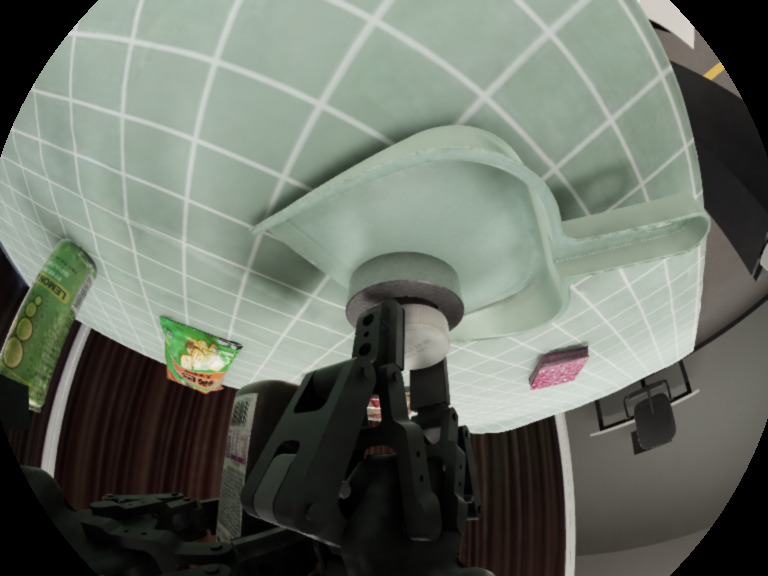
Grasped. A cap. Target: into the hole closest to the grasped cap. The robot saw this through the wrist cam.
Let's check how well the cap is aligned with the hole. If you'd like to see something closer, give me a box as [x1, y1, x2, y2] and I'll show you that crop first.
[320, 250, 480, 410]
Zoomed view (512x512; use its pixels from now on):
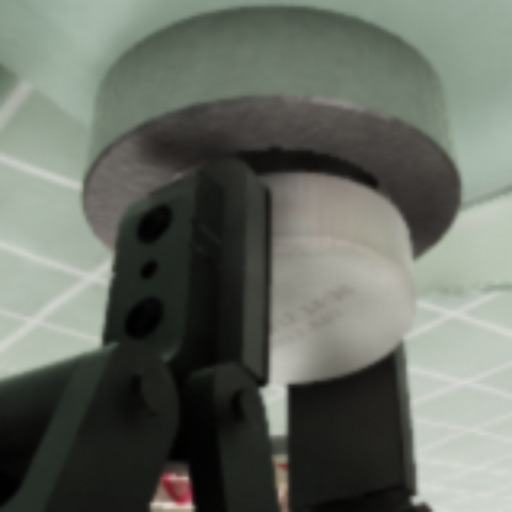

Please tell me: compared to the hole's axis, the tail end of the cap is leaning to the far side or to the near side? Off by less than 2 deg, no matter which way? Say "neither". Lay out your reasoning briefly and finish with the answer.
If it were straight, the cap would be seen about 61° from end-on
It's seen about 52° from end-on
Its tail end leans 61 - 52 = 9° to the near side, so its leading end points to the far side
Final answer: near side

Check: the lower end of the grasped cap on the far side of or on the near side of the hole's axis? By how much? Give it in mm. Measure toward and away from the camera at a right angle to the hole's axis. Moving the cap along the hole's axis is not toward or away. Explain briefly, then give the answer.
Leading end at [292, 250], hole at [272, 216]
Gap along the axis ≈ 7.2 mm
Pushed straight in, it lands at [291, 215]
Its miss has a component of 0.7 px to the near side
Scale that way ≈ 2.84 px/mm
Offset = 0.7 / 2.84 = 0.2 mm
Final answer: near side, 0.2 mm

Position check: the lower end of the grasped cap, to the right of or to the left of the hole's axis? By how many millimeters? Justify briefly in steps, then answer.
Leading end at [292, 250], hole at [272, 216]
Gap along the axis ≈ 7.2 mm
Pushed straight in, it lands at [291, 215]
Its miss has a component of 19.4 px right
Scale that way ≈ 5.52 px/mm
Offset = 19.4 / 5.52 = 3.5 mm
Final answer: right, 3.5 mm

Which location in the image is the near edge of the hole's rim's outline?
[269, 148]

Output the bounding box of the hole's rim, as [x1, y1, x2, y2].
[153, 149, 390, 270]

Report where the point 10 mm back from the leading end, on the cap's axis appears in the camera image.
[293, 297]

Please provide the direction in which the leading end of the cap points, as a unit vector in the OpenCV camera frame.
[0.04, -0.69, 0.72]

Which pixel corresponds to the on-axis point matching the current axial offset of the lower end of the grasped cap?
[272, 251]

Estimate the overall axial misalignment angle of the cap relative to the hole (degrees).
9 deg
